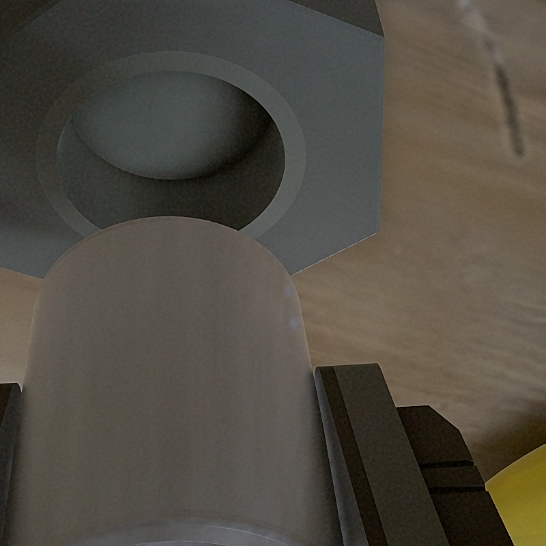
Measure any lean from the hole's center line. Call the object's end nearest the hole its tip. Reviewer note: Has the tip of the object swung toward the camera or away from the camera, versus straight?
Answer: The tip has swung 7° away from the camera.

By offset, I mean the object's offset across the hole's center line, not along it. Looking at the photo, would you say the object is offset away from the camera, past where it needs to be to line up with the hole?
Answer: No

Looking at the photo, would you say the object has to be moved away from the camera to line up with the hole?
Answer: Yes

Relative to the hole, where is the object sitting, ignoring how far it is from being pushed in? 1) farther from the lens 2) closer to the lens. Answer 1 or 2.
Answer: 2
